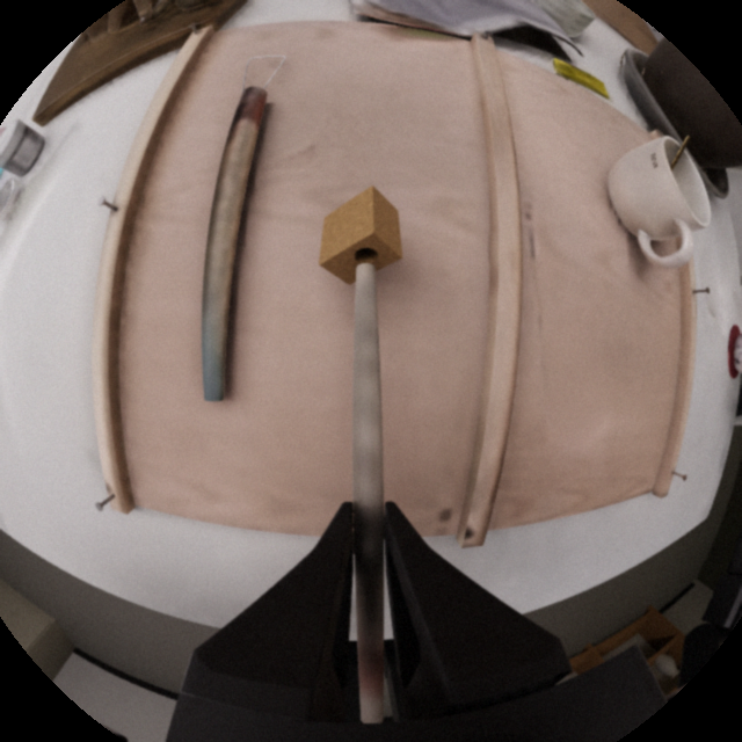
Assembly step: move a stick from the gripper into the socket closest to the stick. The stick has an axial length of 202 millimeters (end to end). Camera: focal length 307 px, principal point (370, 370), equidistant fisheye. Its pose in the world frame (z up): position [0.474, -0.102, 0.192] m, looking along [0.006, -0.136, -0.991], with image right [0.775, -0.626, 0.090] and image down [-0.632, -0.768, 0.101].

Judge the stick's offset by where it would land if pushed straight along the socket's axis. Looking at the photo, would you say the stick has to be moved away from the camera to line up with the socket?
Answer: No
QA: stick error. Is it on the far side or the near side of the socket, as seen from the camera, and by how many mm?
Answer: Far side, 4.1 mm
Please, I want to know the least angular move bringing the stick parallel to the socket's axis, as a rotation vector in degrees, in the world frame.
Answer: [-5, 4, -1]
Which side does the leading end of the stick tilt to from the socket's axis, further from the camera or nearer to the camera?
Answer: nearer
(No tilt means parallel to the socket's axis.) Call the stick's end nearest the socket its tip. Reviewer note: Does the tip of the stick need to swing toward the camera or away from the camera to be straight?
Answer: The tip needs to swing 7° away from the camera.
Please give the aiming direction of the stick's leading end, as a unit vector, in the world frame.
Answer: [0.60, 0.72, -0.35]
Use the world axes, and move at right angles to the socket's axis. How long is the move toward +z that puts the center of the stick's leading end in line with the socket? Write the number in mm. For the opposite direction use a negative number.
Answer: 3.6
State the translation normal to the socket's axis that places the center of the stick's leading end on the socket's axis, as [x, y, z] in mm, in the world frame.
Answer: [1.1, 1.5, 3.6]
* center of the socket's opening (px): (366, 256)
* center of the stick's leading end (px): (366, 268)
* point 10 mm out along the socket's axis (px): (366, 274)
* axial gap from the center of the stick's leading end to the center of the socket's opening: 3.3 mm
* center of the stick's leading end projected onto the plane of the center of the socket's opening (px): (366, 262)
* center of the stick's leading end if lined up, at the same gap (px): (366, 261)
